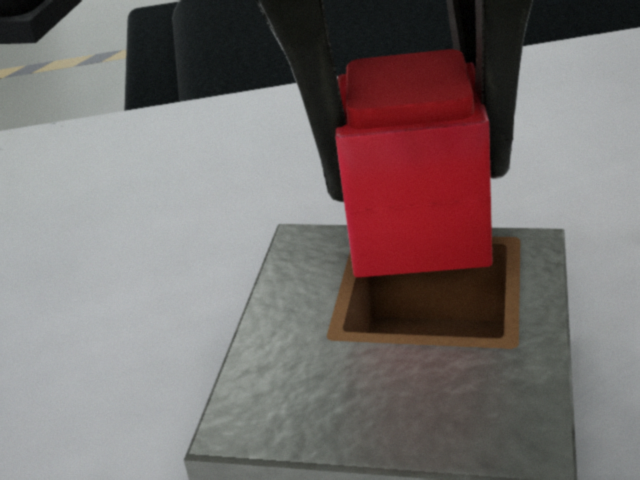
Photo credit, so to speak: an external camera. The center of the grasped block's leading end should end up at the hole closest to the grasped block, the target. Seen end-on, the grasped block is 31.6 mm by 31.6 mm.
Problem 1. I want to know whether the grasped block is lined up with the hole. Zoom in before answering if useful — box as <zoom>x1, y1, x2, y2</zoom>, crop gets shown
<zoom>220, 0, 610, 390</zoom>
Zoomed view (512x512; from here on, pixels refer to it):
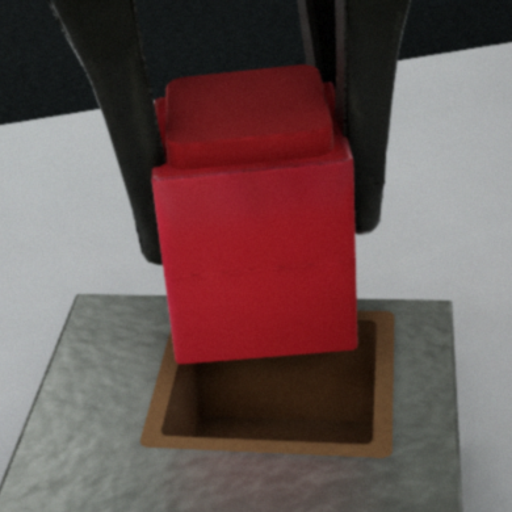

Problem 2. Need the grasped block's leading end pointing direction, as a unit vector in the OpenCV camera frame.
[0.12, 0.82, 0.56]

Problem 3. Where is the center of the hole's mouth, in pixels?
(273, 375)

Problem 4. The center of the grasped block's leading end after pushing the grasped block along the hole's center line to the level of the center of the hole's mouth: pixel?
(262, 332)

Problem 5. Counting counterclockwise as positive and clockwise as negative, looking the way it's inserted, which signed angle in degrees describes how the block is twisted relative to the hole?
9°

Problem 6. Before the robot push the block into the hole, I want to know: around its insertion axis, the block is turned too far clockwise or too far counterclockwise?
Too far counterclockwise

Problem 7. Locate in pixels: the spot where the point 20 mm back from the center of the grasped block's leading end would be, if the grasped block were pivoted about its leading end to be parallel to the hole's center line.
(255, 211)

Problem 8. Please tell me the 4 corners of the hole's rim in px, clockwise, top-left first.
(190, 316), (377, 320), (372, 444), (159, 435)

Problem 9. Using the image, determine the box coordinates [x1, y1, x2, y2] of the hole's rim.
[159, 316, 377, 444]

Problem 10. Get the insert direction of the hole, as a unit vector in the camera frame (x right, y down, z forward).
[0.10, 0.82, 0.56]

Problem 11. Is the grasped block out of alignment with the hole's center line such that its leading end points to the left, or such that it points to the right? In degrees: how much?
1 degree right

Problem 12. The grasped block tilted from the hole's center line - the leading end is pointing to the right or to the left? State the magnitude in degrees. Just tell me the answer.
1 degree right

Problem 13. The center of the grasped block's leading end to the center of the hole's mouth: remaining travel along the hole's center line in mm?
6 mm

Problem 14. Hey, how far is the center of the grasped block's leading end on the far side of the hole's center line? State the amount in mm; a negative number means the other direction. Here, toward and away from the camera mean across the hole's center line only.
13

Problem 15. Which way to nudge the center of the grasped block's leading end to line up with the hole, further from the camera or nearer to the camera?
nearer

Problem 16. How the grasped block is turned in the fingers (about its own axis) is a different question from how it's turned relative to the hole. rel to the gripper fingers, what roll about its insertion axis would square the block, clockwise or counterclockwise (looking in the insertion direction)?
counterclockwise

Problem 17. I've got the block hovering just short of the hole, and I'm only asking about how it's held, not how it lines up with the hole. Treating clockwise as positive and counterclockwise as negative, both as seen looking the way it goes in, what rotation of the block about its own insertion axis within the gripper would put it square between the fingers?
-6°

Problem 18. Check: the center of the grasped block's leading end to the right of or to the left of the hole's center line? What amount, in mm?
2 mm left

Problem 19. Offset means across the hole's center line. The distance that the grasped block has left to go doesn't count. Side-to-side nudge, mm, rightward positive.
2 mm

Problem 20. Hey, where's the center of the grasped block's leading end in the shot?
(260, 306)
